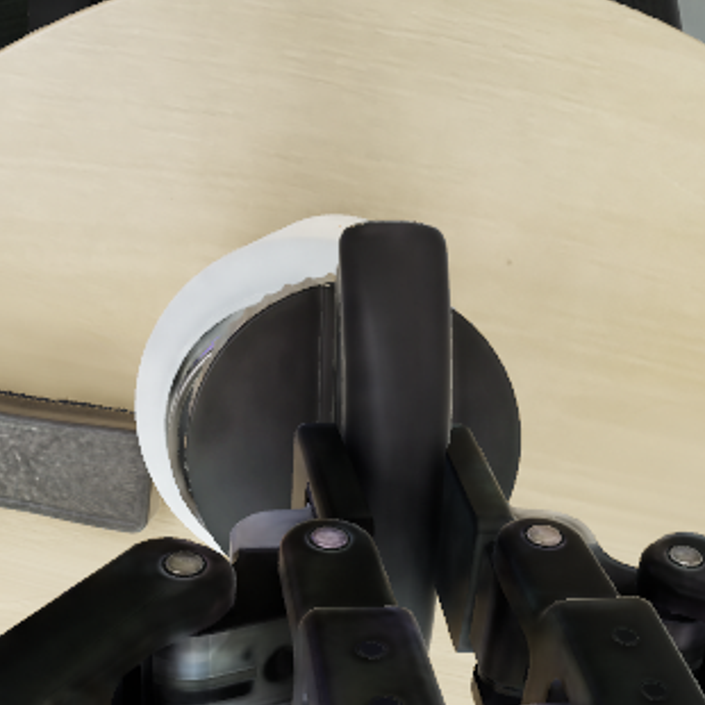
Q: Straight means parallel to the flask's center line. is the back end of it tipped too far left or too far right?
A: right
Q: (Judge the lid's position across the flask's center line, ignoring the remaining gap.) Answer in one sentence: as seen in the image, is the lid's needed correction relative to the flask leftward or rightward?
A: Its needed correction is leftward.
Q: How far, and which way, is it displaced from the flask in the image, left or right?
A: 11.7 mm right
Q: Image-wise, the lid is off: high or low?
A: High
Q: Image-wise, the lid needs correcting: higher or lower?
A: Lower
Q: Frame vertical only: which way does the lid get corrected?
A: Toward the bottom
